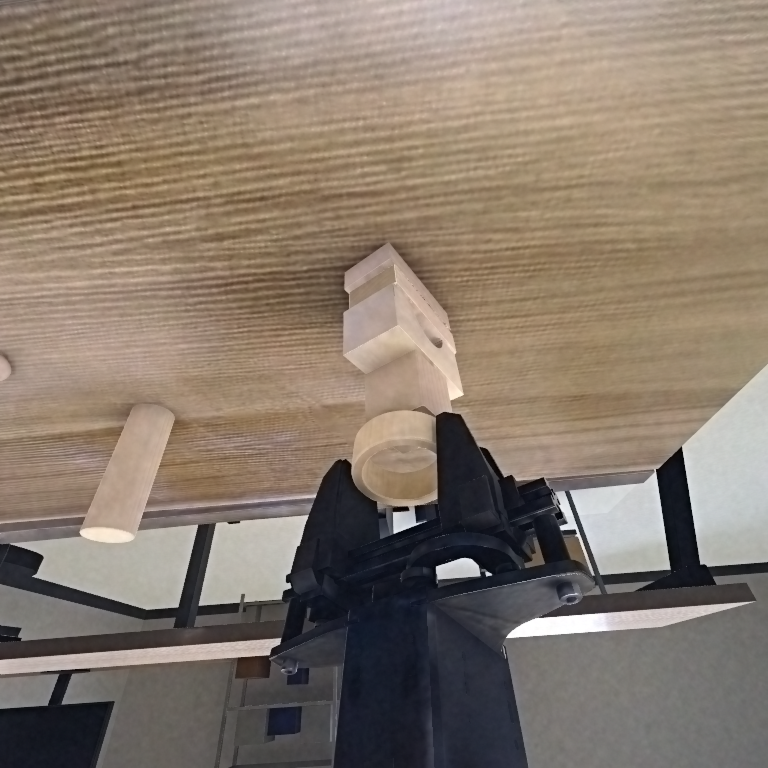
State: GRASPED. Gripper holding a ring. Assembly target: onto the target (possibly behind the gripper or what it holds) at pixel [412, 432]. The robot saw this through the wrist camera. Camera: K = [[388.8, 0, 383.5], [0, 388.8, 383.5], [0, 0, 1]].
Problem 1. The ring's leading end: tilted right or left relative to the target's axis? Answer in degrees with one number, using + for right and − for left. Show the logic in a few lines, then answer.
Leading end at (403, 447)
10 mm back along its center line: (404, 466)
If it were straight, that would be at (405, 469)
The difference has a component of 1.1 px left
At about 2.51 px/mm, that's 1.1 / 2.51 = 0.4 mm
Its rear end leans asin(0.4 / 10) = 2° that way, so its leading end points right
=> 2

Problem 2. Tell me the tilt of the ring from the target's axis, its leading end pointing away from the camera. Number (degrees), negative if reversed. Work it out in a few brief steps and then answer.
Leading end at (403, 447)
10 mm back along its center line: (404, 466)
If it were straight, that would be at (405, 469)
The difference has a component of 2.8 px toward the camera
At about 1.13 px/mm, that's 2.8 / 1.13 = 2.5 mm
Its rear end leans asin(2.5 / 10) = 14° that way, so its leading end points away from the camera
=> 14

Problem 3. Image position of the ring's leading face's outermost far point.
(406, 479)

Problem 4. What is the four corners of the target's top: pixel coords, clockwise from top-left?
(364, 430), (424, 404), (457, 434), (402, 455)

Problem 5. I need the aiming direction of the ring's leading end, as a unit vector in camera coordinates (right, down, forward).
[0.02, -0.61, 0.79]

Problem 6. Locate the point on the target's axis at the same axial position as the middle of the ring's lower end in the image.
(413, 447)

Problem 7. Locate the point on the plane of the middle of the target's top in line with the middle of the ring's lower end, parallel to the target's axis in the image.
(402, 432)
